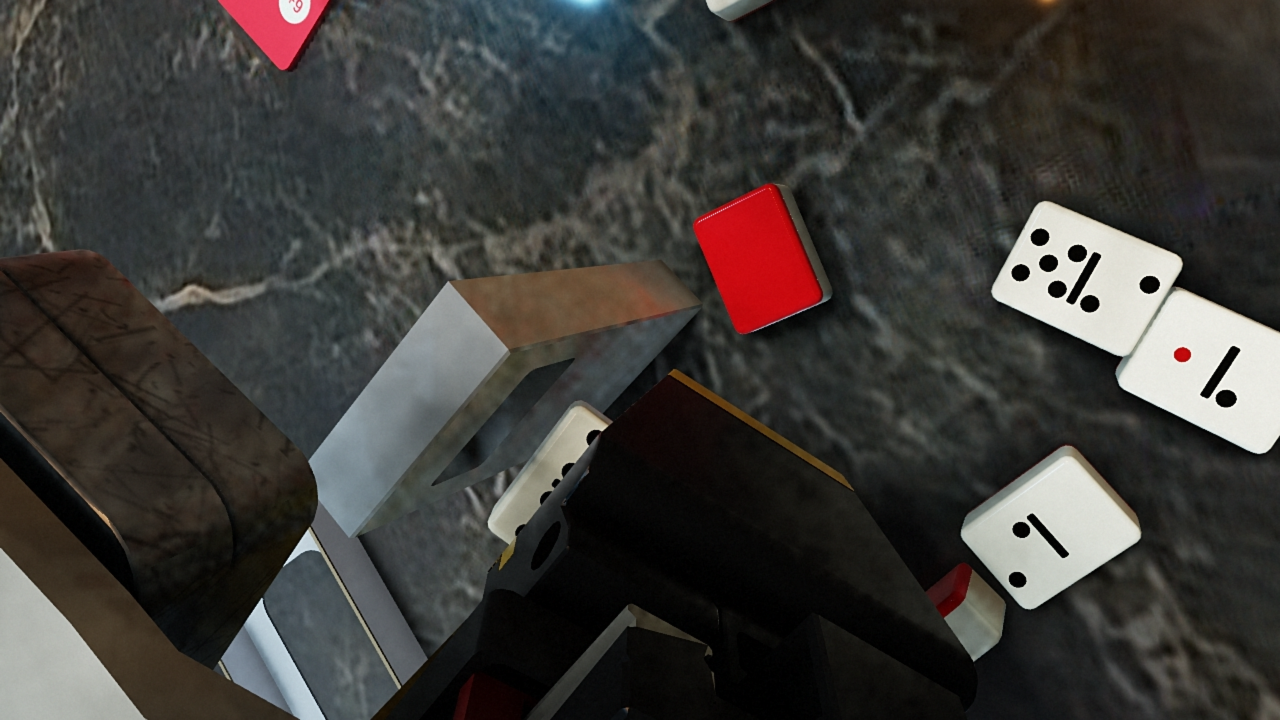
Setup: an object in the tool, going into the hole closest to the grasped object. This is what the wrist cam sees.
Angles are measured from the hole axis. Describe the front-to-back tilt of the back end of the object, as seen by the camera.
Leaning away from the camera

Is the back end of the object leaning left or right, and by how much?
Right, 13°
